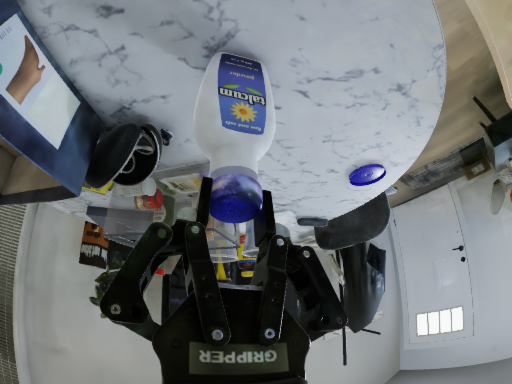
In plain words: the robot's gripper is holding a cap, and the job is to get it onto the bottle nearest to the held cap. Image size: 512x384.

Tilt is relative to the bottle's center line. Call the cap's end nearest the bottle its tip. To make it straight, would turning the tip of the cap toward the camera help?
Yes
